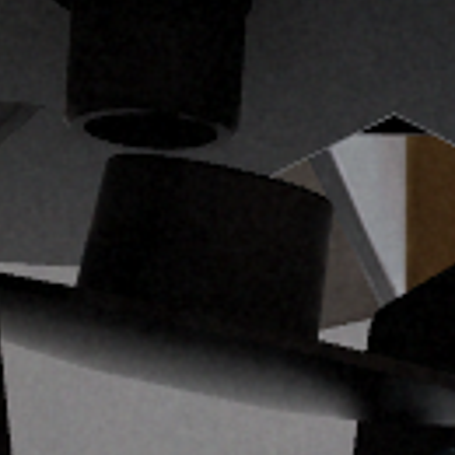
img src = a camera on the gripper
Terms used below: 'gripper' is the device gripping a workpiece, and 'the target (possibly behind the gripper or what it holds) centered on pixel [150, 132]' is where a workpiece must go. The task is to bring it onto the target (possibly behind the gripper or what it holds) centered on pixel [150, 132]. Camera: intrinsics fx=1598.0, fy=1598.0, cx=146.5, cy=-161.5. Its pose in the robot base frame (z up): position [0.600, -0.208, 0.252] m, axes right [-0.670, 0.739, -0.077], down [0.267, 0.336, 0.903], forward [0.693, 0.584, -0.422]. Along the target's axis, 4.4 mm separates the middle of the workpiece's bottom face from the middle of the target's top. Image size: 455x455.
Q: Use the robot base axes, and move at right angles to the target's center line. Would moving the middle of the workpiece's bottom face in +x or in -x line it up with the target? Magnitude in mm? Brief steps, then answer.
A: Move right ≈ -6.1 mm, along [-0.68, 0.74, 0.00]
Move away from the camera ≈ 2.8 mm, along [0.74, 0.68, 0.00]
x: -6.1 × -0.68 + 2.8 × 0.74 = 6.2 mm
=> +x, 6.2 mm

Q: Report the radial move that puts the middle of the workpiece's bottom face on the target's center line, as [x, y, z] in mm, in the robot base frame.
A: [6.2, -2.7, 0.0]

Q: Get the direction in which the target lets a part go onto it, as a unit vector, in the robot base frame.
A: [0.00, 0.00, -1.00]

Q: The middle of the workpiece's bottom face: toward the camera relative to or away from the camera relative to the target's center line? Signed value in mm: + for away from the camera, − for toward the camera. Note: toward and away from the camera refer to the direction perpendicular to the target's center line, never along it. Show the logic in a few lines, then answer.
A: Leading end at (220, 181), target at (150, 132)
Gap along the axis ≈ 4.4 mm
Pushed straight on, it lands at (224, 129)
Its miss has a component of 8.5 px toward the camera
Scale that way ≈ 3.08 px/mm
Offset = 8.5 / 3.08 = 2.8 mm
=> -2.8
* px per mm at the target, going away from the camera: 3.0
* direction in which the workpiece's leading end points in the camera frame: [0.21, -0.92, 0.32]
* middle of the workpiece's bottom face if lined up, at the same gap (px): (146, 183)
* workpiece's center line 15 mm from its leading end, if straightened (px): (210, 372)
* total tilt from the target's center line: 9°
